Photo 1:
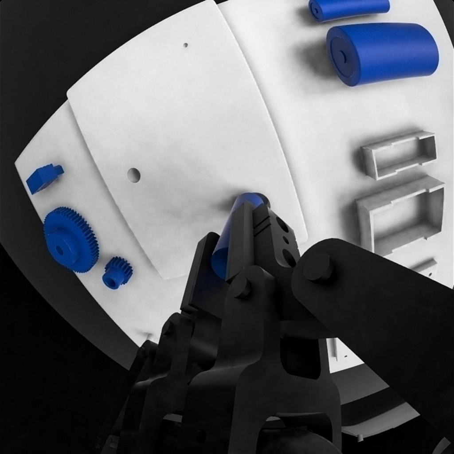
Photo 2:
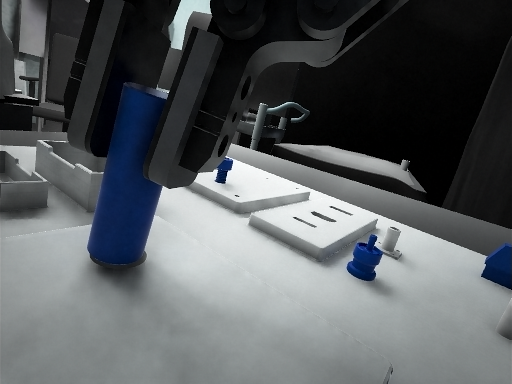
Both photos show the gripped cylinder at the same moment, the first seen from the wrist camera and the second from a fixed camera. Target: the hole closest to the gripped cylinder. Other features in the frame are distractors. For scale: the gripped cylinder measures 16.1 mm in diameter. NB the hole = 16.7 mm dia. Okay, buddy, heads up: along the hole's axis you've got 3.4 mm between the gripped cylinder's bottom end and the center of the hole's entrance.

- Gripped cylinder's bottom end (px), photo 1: [249, 206]
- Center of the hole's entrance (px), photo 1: [255, 207]
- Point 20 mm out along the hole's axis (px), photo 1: [255, 223]
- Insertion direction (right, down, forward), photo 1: [0.10, -0.45, 0.89]
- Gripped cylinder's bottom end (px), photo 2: [116, 249]
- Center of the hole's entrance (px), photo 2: [119, 254]
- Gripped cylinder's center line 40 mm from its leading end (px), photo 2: [148, 126]
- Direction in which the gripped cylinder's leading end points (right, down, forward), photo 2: [-0.35, 0.89, 0.29]
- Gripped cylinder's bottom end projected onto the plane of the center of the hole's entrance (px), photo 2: [114, 259]
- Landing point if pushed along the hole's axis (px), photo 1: [249, 203]
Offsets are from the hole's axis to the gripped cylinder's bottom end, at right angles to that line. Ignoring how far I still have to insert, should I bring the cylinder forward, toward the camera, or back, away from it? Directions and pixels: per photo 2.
I should bring it back.
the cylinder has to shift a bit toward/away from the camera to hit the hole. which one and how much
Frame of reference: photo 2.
away, 3.4 mm
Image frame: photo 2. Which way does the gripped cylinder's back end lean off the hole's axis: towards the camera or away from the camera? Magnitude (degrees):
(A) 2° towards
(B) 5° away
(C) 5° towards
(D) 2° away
C
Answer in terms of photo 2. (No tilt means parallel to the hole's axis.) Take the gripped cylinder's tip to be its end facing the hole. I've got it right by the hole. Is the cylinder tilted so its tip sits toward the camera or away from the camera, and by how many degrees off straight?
Tip away from the camera, 5°
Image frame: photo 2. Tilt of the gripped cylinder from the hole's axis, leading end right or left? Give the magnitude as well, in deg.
Left, 5°
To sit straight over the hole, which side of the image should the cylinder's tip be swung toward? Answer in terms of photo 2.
Right
